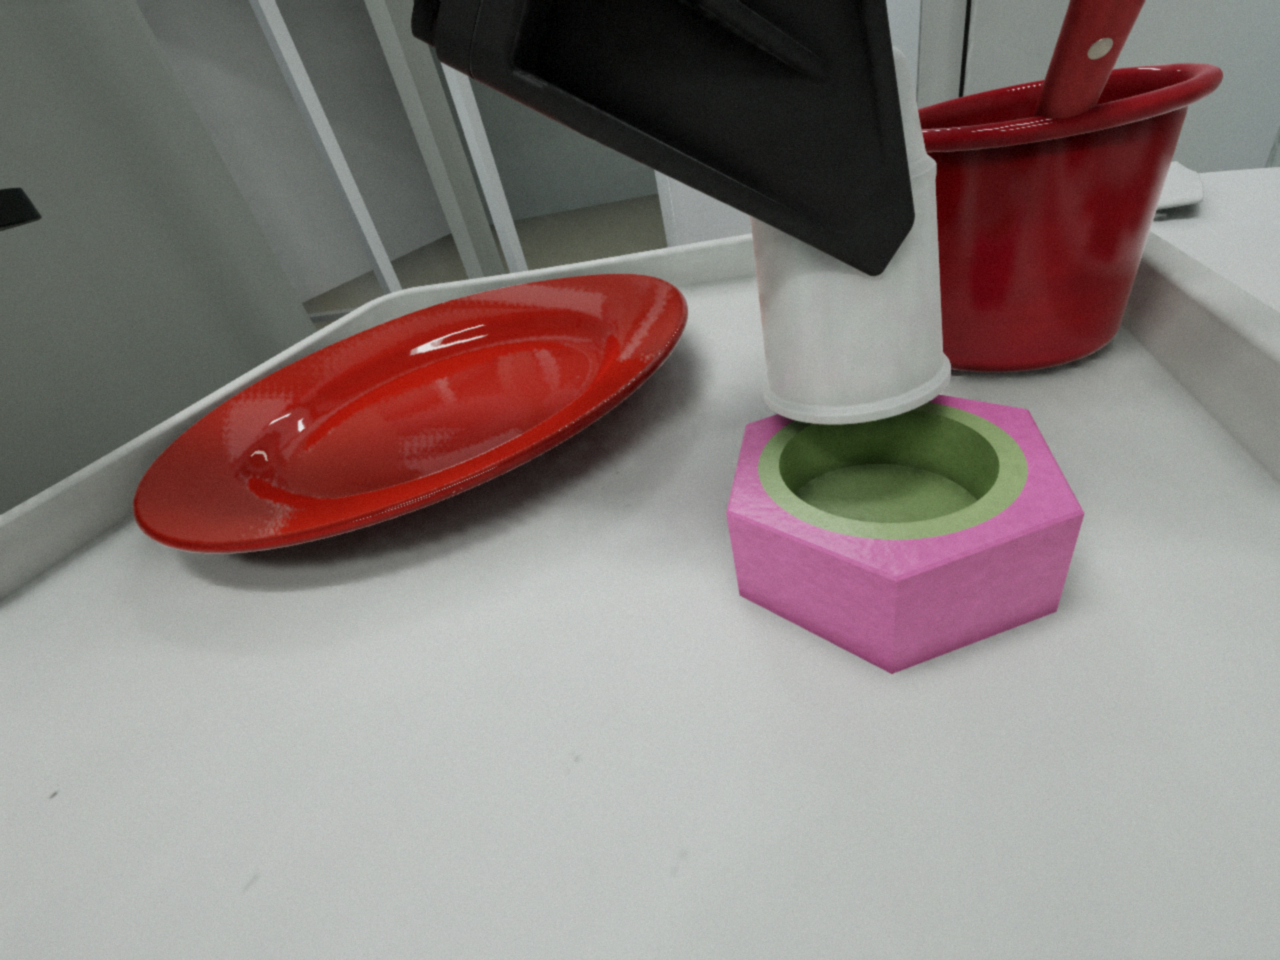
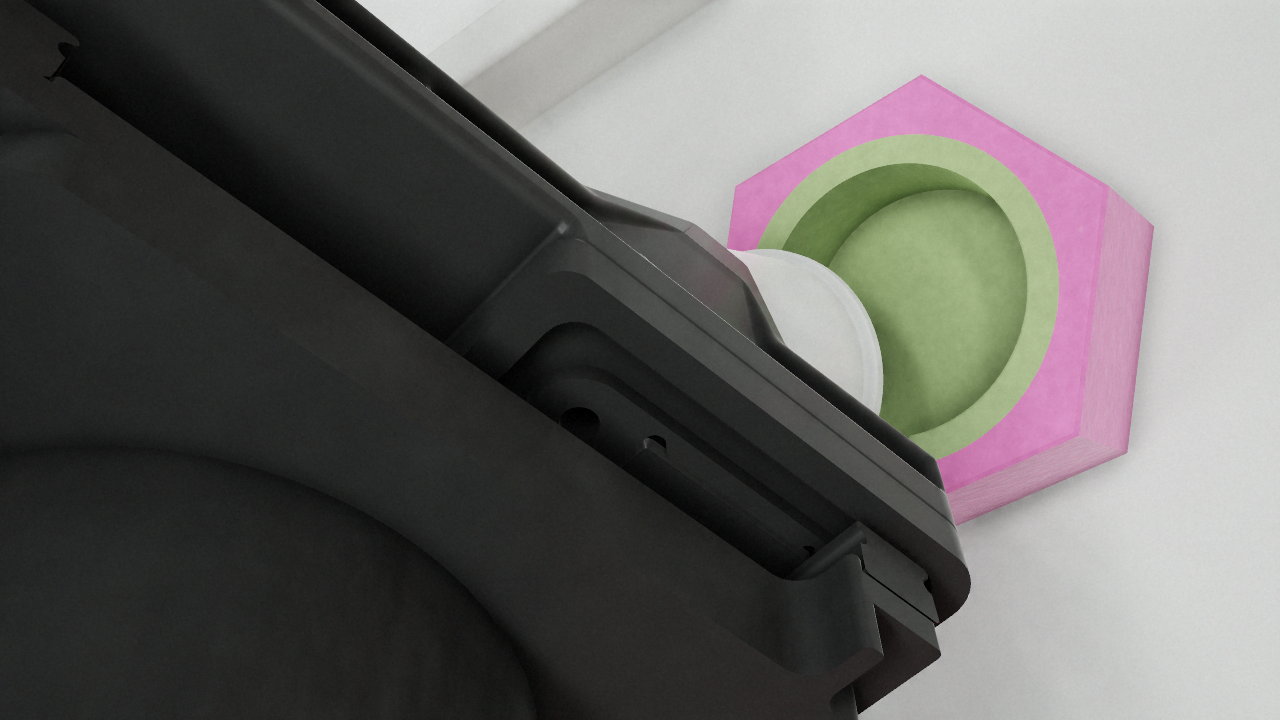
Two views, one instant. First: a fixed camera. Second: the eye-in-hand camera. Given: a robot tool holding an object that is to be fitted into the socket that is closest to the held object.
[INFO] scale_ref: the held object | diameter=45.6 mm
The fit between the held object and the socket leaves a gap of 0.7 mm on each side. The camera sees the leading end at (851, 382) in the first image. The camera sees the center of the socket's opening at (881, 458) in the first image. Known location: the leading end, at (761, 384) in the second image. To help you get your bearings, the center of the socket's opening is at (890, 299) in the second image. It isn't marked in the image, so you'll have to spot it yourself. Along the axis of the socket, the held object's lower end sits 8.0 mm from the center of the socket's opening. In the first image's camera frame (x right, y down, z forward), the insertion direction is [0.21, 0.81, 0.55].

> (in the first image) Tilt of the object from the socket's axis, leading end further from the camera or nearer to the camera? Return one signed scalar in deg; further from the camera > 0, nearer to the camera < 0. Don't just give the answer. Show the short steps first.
Leading end at (851, 382)
20 mm back along its center line: (846, 308)
If it were straight, that would be at (851, 308)
The difference has a component of 1.0 px further from the camera
At about 1.49 px/mm, that's 1.0 / 1.49 = 0.7 mm
Its back end leans asin(0.7 / 20) = 2° that way, so its leading end points nearer to the camera
=> -2

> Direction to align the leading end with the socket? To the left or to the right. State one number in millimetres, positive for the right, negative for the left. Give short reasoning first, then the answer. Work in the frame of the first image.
Leading end at (851, 382), socket at (881, 458)
Gap along the axis ≈ 8.0 mm
Pushed straight in, it lands at (852, 409)
Its miss has a component of 30.1 px to the left
Scale that way ≈ 4.26 px/mm
Offset = 30.1 / 4.26 = 7.1 mm
=> 7.1

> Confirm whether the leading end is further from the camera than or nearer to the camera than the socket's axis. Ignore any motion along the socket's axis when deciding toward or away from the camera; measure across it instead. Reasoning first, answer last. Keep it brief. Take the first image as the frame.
The first image: leading end at (851, 382), socket at (881, 458)
The second image: leading end at (761, 384), socket at (890, 299)
Let g be the gap along the axis, d the offset away from the first image's camera, and s the offset to the right in the first image
s ≈ -7.0 mm
In the first image it looks 19.8 mm out along the axis: 0.83 g + 0.56 d + 0.02 s = 19.8
In the second image it looks 22.1 mm across the axis (down is positive): 0.73 d - 0.68 s = 22.1
Solving: g = 8.0 mm, d = 23.8 mm
=> Further

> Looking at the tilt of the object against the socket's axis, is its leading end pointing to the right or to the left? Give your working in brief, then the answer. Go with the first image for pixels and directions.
Leading end at (851, 382)
20 mm back along its center line: (846, 308)
If it were straight, that would be at (851, 308)
The difference has a component of 5.4 px to the left
At about 4.38 px/mm, that's 5.4 / 4.38 = 1.2 mm
Its back end leans asin(1.2 / 20) = 3° that way, so its leading end points to the right
=> Right
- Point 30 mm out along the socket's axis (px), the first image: (885, 337)
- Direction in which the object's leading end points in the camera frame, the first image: [0.26, 0.83, 0.50]
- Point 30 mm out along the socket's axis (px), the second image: (807, 261)
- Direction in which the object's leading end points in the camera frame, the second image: [0.57, 0.08, 0.82]
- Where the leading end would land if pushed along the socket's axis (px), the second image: (783, 390)

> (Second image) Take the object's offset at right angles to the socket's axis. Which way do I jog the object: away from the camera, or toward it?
toward

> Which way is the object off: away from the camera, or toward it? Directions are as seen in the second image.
away
